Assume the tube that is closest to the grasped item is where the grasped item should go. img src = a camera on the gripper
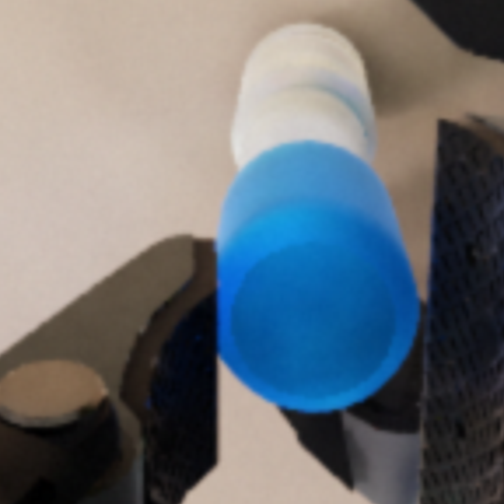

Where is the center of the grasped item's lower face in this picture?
(306, 224)

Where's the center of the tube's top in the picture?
(304, 170)

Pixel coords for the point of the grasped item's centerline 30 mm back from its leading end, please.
(311, 301)

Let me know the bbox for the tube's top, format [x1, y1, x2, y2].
[238, 106, 371, 233]

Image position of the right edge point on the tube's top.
(372, 170)

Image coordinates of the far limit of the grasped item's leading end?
(307, 306)

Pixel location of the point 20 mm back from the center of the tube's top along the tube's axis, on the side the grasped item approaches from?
(304, 214)

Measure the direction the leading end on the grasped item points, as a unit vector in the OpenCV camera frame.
[0.04, -0.19, 0.98]

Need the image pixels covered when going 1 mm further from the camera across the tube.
5.8

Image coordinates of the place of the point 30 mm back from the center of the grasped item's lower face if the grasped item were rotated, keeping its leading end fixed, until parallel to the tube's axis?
(307, 318)

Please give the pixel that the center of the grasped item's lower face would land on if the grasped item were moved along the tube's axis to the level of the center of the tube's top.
(306, 167)

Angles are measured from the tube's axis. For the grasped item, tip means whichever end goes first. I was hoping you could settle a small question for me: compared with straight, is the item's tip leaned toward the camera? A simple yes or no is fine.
No

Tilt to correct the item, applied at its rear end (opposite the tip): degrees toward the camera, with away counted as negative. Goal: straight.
-4°

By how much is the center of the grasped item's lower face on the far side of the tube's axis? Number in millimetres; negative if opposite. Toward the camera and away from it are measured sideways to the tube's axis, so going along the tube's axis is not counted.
-0.6
